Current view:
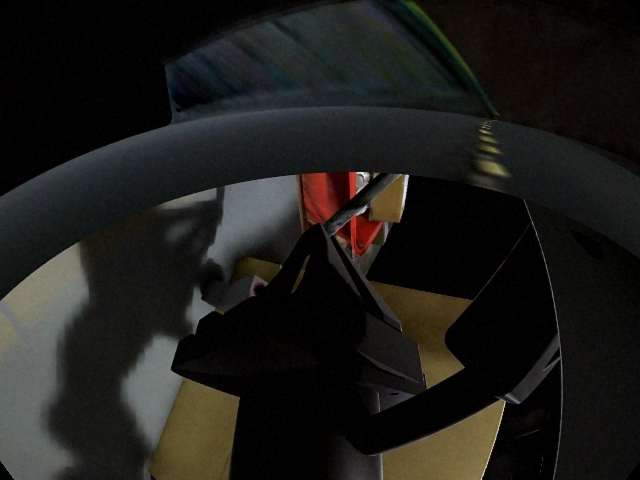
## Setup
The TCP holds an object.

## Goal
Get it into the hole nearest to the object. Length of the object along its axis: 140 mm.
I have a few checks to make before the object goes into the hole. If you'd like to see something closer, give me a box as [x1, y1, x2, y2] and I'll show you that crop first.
[220, 230, 320, 330]
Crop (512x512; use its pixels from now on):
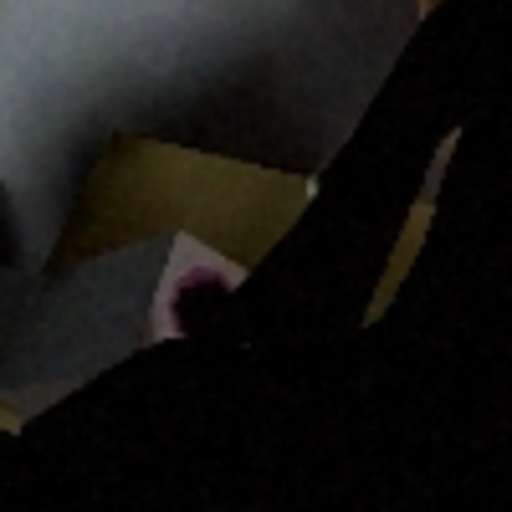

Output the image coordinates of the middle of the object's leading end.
[325, 198]

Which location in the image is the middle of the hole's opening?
[206, 311]

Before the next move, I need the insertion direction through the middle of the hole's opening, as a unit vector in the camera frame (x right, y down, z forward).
[-0.71, 0.28, 0.65]

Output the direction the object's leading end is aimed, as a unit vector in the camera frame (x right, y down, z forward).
[-0.71, 0.62, 0.32]

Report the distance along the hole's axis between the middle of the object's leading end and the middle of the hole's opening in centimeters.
2.55 cm

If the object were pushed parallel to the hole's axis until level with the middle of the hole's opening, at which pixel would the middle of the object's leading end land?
[218, 233]

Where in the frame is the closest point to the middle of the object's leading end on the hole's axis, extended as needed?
[313, 283]

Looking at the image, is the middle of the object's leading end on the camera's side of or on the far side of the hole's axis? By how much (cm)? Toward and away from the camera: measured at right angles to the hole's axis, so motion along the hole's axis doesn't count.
far side, 0.61 cm

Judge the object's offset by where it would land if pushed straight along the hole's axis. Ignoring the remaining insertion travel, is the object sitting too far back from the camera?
Yes.

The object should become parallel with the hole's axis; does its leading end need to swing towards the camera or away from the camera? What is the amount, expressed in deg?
Hard to tell from this view: probably between 4 deg away and 36 deg away. I'd look again from closer, or from another side.
